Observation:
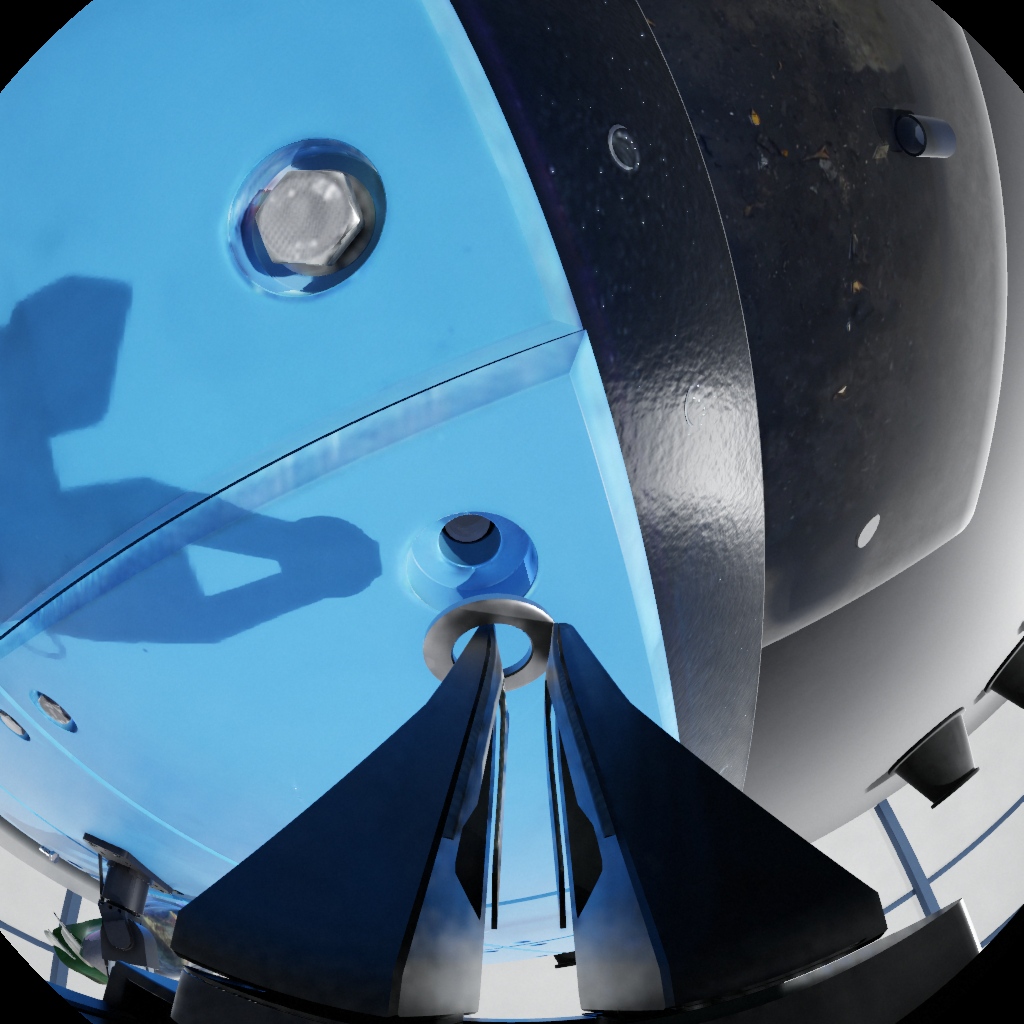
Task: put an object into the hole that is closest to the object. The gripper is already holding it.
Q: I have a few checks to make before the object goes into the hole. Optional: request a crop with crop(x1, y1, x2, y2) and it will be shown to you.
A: crop(300, 400, 690, 790)
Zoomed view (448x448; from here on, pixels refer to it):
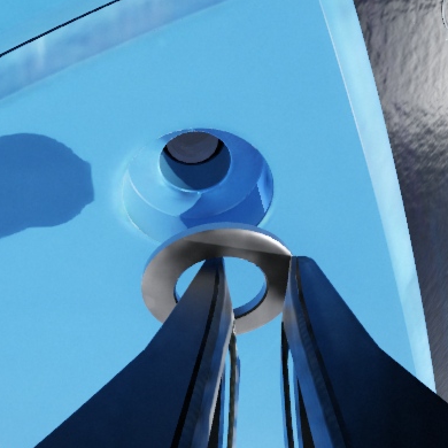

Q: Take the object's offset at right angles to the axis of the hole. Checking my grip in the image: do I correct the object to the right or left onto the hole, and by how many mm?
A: Left, 2.6 mm

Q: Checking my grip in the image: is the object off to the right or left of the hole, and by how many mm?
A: Right, 2.6 mm

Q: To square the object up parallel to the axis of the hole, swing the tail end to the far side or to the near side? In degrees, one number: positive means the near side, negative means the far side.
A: -1

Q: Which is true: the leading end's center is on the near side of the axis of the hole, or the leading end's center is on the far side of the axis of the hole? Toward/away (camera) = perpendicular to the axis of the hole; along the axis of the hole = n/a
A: Near side

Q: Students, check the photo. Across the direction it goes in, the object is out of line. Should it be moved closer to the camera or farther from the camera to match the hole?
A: Farther
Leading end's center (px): (219, 281)
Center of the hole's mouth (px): (198, 194)
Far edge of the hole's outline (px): (204, 250)
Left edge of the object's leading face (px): (142, 289)
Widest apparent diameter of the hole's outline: 151 px
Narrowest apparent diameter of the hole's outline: 121 px
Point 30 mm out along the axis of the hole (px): (206, 275)
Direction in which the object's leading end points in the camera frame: [-0.13, -0.48, 0.87]
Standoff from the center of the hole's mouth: 40.9 mm
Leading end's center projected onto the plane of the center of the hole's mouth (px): (205, 164)
